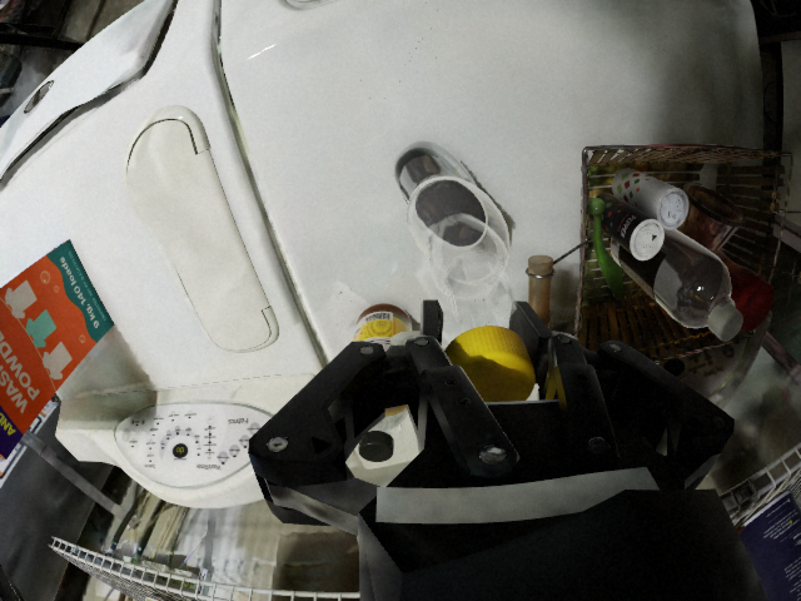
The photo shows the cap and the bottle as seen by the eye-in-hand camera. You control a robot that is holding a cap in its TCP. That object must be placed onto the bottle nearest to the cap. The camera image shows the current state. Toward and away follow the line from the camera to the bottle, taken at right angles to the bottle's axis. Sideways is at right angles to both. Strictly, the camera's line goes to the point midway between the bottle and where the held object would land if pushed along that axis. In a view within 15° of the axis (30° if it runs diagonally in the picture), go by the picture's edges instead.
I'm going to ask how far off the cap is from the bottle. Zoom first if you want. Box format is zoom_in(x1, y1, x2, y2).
zoom_in(400, 240, 590, 430)
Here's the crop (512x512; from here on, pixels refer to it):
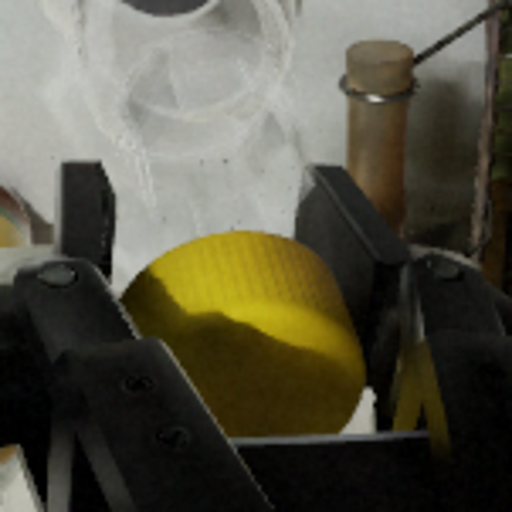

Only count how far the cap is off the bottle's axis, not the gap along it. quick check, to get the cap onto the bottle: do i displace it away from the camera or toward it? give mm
toward the camera, 11.7 mm

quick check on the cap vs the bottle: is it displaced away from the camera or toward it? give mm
away from the camera, 11.7 mm
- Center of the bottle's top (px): (228, 175)
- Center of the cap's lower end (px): (226, 326)
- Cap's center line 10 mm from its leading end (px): (238, 372)
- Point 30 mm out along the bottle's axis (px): (271, 294)
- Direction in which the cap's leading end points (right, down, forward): [0.01, -0.51, 0.86]
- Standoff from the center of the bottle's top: 20.5 mm
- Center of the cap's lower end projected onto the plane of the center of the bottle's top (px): (204, 245)
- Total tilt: 1 deg
